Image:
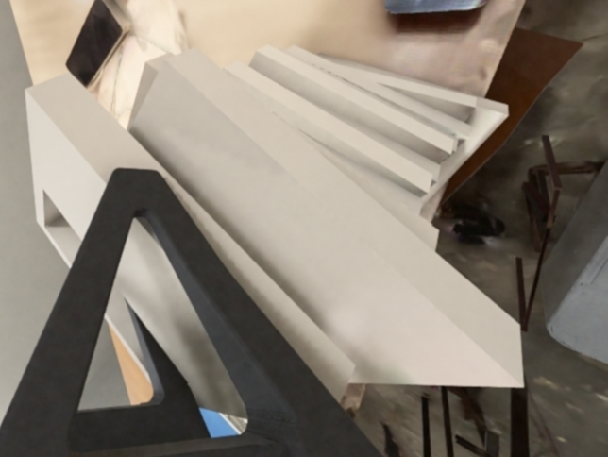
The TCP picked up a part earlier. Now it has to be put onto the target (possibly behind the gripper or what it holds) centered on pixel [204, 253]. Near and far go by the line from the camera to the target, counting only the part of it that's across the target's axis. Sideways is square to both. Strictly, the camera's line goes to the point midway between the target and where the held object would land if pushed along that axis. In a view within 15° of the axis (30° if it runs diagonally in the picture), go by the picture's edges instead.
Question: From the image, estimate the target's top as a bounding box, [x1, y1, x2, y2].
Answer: [91, 58, 527, 389]
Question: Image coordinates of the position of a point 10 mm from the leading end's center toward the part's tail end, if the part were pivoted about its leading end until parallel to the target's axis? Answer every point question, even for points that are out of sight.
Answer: (121, 260)
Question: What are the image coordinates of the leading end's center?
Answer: (137, 246)
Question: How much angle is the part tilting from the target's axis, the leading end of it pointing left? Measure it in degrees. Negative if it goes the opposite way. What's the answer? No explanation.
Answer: -1
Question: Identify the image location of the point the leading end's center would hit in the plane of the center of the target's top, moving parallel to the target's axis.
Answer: (158, 228)
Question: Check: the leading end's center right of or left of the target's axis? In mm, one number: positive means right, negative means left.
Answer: -21.9
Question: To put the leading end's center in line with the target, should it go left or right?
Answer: Right
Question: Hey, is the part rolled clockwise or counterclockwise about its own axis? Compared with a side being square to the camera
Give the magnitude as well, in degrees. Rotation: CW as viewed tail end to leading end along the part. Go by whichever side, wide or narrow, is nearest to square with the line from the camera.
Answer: 5 degrees counterclockwise
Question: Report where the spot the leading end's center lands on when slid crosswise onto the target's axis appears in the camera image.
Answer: (183, 276)
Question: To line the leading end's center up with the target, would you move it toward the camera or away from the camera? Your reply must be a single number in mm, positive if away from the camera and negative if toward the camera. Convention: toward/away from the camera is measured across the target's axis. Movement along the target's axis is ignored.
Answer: -14.4
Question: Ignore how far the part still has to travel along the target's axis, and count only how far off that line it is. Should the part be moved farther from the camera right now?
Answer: No
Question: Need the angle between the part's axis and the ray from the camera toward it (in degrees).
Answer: 69
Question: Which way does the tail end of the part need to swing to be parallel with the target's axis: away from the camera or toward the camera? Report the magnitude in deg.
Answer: 4 degrees toward
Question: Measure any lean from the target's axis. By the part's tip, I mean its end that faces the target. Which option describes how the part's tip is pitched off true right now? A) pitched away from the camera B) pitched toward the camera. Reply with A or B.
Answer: B
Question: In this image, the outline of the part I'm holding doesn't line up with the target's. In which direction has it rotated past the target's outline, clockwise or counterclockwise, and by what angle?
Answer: Counterclockwise, 4°.
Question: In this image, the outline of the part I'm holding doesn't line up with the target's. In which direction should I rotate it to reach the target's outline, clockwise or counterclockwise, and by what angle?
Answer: Clockwise, 4°.
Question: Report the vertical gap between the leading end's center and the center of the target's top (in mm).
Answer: 15.1
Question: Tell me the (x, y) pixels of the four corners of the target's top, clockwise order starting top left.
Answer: (163, 58), (527, 389), (230, 380), (91, 205)
